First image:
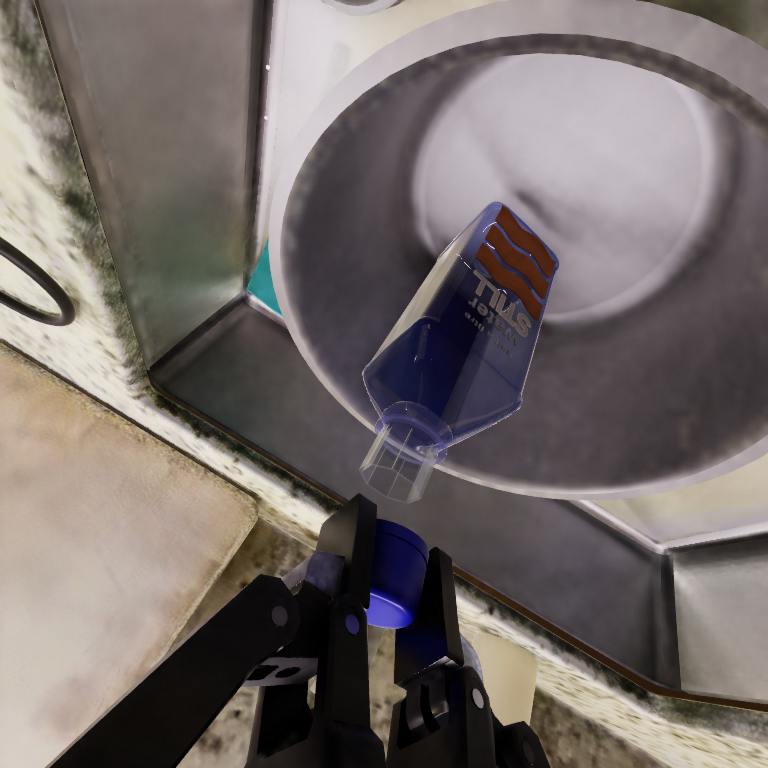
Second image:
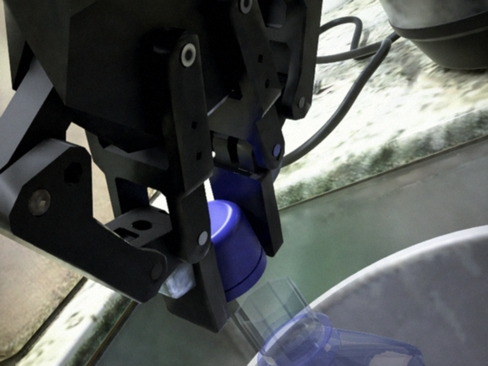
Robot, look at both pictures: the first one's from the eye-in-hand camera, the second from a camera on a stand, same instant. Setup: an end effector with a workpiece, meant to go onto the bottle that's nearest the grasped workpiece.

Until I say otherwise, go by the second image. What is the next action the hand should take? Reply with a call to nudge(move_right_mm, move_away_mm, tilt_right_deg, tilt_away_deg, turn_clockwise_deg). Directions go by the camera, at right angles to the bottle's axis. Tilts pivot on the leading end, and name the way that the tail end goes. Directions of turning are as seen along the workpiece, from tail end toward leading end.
nudge(6.4, 5.4, -5, 11, 0)
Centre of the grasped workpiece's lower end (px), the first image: [385, 543]
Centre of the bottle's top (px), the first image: [389, 484]
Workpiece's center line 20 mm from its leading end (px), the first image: [369, 601]
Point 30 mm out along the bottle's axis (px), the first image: [353, 558]
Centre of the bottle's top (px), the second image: [264, 299]
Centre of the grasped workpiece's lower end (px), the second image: [225, 273]
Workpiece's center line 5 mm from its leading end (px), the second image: [219, 263]
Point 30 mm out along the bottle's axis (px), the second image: [221, 236]
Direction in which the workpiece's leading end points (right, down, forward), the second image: [0.39, 0.79, 0.47]
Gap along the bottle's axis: 20 mm
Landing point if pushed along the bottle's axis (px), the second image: [254, 315]
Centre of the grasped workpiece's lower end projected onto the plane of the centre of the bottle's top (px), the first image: [406, 496]

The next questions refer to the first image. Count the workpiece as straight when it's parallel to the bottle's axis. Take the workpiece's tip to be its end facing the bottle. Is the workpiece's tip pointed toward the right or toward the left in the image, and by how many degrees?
Toward the left, 8°

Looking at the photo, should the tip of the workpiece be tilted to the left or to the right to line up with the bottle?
To the right.

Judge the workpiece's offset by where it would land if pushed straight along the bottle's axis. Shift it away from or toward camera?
Toward
